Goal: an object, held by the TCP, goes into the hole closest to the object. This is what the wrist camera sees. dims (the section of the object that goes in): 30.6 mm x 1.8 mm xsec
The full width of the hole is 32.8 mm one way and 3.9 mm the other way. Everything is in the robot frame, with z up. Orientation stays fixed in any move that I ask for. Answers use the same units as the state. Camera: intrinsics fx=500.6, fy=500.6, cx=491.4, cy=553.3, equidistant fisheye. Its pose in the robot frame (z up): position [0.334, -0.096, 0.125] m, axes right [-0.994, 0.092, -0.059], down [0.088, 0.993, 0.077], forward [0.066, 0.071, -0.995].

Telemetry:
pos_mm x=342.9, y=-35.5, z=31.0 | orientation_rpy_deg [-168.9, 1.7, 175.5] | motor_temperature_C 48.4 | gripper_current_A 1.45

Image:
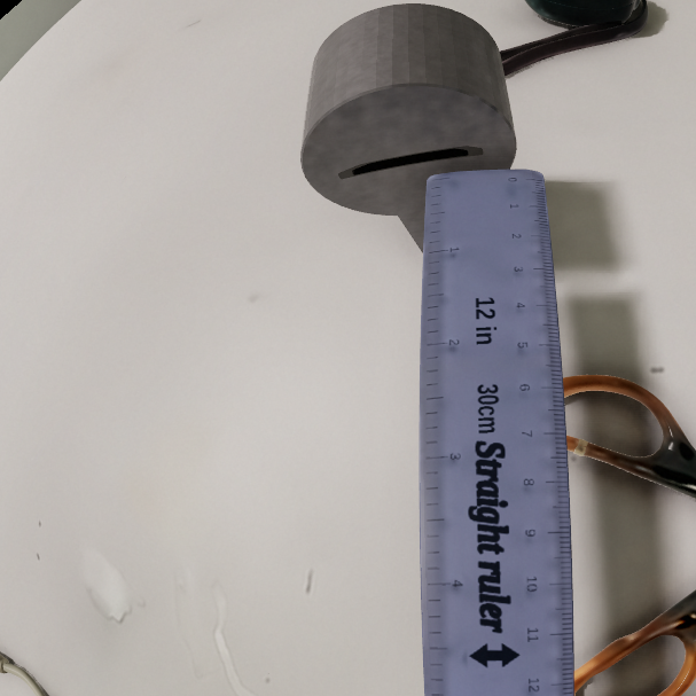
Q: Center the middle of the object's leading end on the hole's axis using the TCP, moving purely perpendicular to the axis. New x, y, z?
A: x=363.1, y=-35.5, z=29.8
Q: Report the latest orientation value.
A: [-168.9, 1.7, 175.5]
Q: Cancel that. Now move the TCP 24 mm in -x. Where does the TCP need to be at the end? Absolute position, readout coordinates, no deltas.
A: x=318.9, y=-35.5, z=31.0
